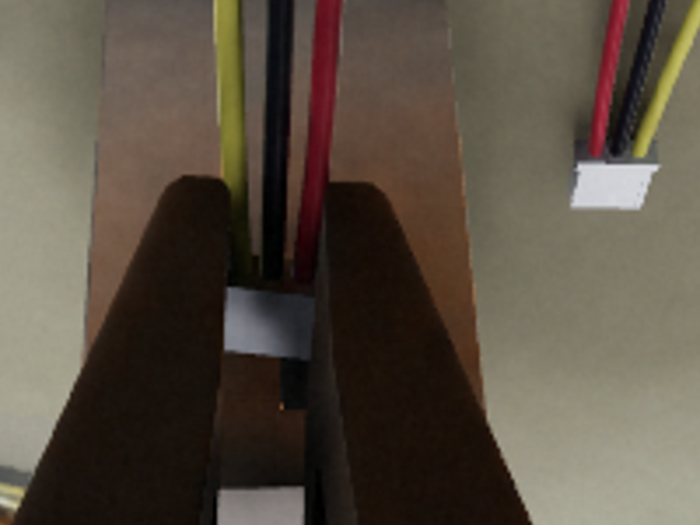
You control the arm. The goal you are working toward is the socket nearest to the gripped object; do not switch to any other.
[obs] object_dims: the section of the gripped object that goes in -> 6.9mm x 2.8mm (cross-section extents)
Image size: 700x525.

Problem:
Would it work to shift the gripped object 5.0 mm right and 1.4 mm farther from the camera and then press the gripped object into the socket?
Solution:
Not yet. Tilt the gripped object's tail end 4 deg left, pivoting on its leading end. Roll it 7 deg counterclockwise, as seen from its tail end. Then make that move, and slide it straight in.
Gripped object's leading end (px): (267, 340)
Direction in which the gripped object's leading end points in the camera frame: [-0.10, 0.60, 0.80]
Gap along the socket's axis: 5.9 mm
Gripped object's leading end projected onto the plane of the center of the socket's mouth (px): (269, 397)
